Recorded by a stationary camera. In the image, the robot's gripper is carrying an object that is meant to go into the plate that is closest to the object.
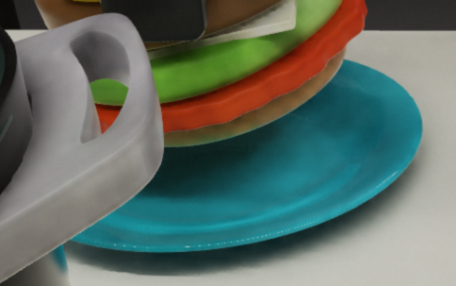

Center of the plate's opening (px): (215, 143)
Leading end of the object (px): (225, 83)
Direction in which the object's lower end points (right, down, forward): [0.30, 0.80, 0.53]
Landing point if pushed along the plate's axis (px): (231, 112)
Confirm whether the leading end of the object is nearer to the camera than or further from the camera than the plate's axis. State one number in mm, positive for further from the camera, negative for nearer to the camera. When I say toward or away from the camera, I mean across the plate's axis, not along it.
15.6
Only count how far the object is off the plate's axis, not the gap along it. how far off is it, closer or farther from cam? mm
farther, 15.6 mm
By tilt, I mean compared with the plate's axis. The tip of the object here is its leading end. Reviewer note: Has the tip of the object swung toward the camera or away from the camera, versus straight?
The tip has swung 4° away from the camera.
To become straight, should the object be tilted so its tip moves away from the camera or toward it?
It should be tilted so its tip moves toward the camera.
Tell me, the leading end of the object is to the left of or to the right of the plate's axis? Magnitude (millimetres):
5.1 mm right
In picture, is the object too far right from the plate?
Yes
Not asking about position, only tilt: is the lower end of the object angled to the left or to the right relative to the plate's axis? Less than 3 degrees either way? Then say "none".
Right
